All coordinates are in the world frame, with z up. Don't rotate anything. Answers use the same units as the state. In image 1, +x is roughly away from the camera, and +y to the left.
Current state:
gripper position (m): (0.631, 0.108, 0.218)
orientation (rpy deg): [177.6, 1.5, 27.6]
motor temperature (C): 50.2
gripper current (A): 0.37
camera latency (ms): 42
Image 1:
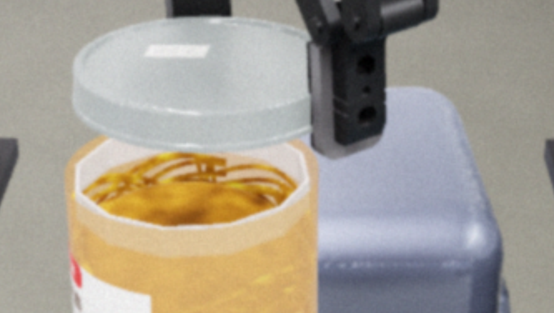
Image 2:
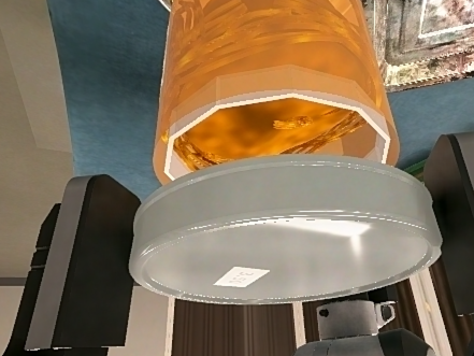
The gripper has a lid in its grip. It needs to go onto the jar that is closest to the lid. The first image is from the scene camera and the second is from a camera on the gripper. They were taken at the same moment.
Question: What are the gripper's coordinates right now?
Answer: (0.631, 0.108, 0.218)
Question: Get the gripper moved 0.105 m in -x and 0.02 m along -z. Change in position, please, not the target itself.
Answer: (-0.105, 0.000, -0.020)
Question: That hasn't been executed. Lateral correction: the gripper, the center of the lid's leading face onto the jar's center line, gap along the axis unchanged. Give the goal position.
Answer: (0.630, 0.114, 0.218)
